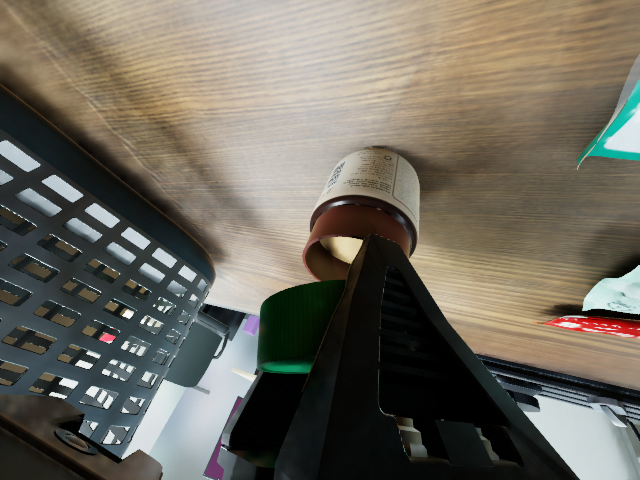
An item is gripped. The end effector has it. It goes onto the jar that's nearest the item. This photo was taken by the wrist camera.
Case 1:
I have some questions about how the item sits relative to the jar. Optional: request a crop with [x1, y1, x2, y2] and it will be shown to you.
[210, 160, 470, 420]
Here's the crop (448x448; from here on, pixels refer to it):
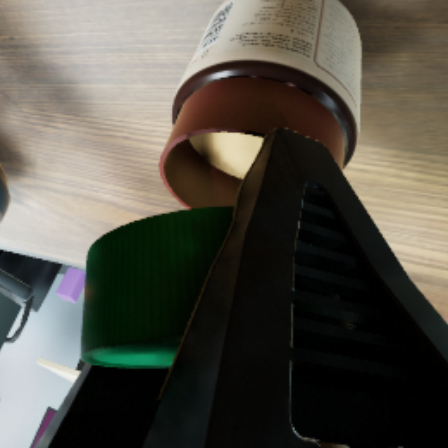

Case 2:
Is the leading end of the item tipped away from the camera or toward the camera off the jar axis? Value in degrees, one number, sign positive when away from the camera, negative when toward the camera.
-4

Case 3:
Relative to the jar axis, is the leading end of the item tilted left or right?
left

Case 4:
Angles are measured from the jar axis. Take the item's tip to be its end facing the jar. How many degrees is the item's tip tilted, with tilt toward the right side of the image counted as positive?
-20°

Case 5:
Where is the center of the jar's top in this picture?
(244, 190)

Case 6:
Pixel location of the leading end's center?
(210, 257)

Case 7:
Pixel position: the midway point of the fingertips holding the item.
(223, 202)

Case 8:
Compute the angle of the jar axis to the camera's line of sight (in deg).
57°

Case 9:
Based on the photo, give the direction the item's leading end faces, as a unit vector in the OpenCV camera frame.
[-0.06, -0.82, 0.57]

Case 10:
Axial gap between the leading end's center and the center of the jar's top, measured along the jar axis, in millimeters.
26 mm

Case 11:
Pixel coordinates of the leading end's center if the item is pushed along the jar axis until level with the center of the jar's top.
(231, 181)

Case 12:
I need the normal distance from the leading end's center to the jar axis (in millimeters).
5 mm
